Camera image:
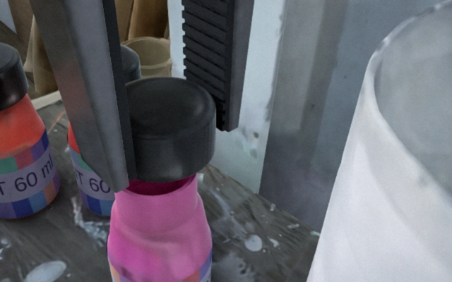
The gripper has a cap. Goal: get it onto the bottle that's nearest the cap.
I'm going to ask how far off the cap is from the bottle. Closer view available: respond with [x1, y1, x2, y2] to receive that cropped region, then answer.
[70, 70, 240, 240]
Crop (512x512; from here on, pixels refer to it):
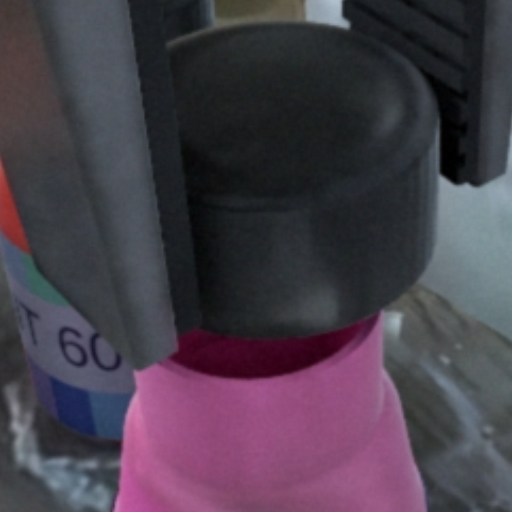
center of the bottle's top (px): [255, 293]
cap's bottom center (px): [279, 230]
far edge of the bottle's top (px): [251, 212]
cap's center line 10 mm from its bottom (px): [274, 158]
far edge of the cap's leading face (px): [272, 138]
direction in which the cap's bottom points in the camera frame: [-0.04, 0.78, 0.62]
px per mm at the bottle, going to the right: 9.3
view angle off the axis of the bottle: 47°
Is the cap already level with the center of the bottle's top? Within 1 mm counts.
no
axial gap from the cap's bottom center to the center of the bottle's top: 3.6 mm
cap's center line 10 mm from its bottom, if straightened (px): [275, 158]
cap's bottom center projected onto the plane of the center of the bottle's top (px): [280, 254]
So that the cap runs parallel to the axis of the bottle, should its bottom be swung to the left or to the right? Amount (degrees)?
1° left
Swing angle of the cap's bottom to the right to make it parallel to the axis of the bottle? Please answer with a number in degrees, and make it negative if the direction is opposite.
-1
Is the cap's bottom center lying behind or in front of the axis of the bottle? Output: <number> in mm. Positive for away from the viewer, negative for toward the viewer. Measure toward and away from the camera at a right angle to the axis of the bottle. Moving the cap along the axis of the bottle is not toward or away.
+6.3
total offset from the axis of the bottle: 7.0 mm
